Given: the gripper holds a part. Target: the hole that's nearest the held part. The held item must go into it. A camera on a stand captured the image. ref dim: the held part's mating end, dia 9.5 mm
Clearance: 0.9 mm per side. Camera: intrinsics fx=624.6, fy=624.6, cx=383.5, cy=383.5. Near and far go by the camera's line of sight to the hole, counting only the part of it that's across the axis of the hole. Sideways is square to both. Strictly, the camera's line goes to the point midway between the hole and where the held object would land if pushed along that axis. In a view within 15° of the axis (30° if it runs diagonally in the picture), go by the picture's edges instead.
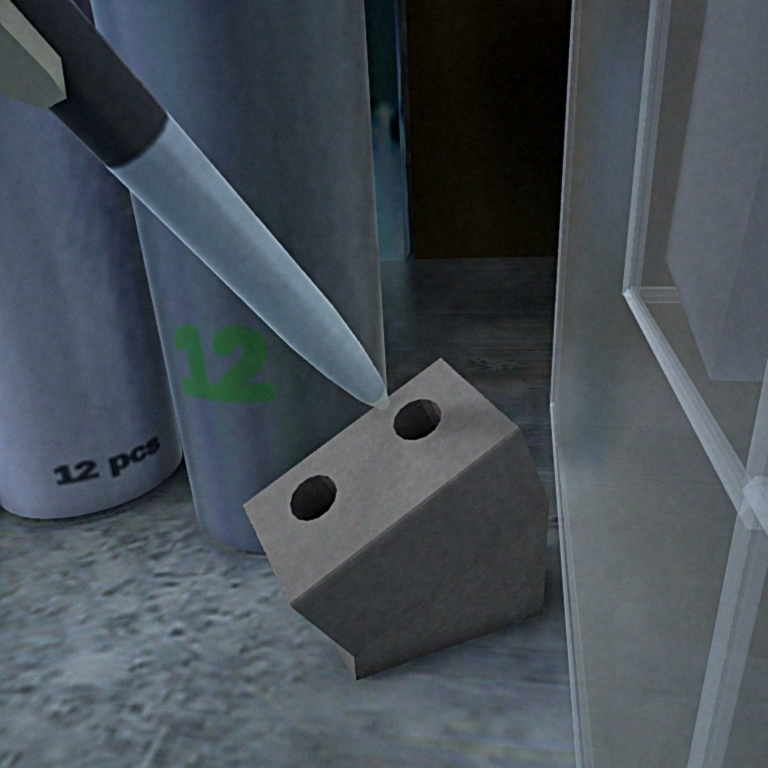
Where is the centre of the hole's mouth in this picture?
(417, 419)
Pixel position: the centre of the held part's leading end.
(384, 404)
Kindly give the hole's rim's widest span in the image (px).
51 px
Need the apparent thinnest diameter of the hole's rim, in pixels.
37 px
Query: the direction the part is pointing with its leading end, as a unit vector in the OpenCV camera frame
[0.44, 0.49, 0.75]
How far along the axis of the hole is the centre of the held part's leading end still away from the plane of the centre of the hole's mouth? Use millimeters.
7 mm
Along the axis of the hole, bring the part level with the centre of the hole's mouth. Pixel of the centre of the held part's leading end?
(396, 424)
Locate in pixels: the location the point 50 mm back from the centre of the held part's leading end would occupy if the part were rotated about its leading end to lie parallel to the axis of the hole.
(268, 218)
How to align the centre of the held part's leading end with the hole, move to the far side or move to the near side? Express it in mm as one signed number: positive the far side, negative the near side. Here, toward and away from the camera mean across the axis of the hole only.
-2
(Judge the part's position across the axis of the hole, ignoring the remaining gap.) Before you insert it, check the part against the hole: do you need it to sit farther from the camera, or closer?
Closer
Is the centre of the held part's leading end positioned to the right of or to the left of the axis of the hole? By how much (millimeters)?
left, 4 mm
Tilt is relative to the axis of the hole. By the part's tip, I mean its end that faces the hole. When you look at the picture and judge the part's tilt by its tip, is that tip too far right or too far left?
The tip is too far right.
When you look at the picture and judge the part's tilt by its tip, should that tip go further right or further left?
The tip should go further left.
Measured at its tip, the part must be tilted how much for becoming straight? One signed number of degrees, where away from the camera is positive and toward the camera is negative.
-6°
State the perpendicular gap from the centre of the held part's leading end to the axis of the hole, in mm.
5 mm
